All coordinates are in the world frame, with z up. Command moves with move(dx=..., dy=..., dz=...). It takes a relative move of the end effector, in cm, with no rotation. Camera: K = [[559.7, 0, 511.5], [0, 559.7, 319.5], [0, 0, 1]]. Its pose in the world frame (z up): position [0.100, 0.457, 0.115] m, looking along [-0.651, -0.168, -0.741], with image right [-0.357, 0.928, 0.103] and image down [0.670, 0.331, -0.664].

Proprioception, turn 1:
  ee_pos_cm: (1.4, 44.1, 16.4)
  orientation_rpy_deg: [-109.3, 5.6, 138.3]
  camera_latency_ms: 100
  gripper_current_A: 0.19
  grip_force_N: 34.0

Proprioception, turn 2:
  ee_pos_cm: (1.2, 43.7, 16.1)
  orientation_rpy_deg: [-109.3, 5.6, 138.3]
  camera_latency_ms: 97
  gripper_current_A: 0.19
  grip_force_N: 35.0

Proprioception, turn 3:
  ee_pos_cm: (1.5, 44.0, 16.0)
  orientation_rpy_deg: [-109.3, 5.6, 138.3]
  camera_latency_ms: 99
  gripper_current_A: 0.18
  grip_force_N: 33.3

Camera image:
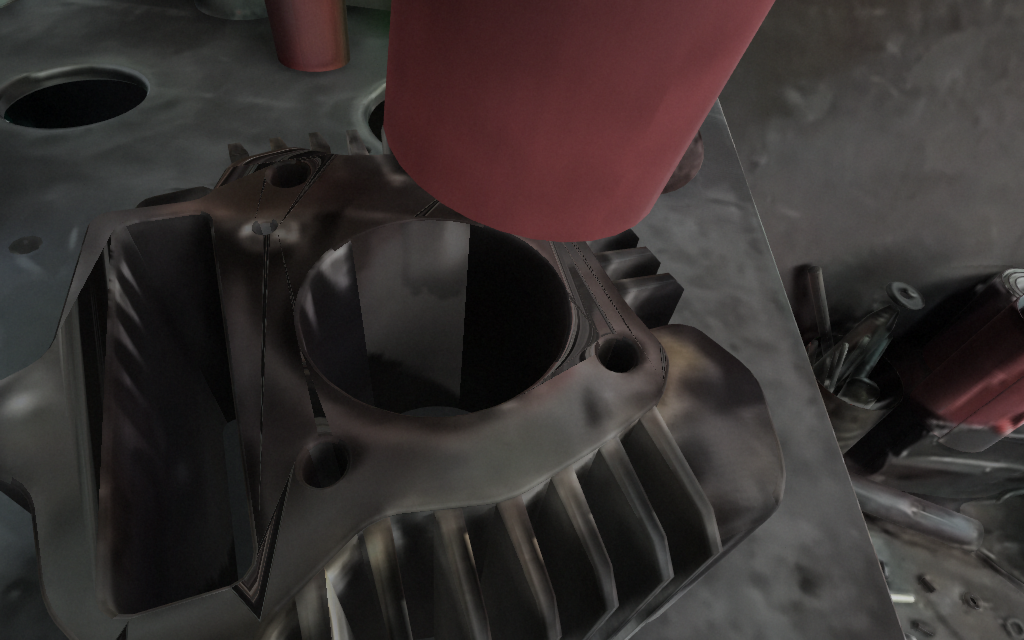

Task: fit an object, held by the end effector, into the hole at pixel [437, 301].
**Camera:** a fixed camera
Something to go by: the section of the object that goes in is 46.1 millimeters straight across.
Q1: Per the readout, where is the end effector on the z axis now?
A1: 16.0
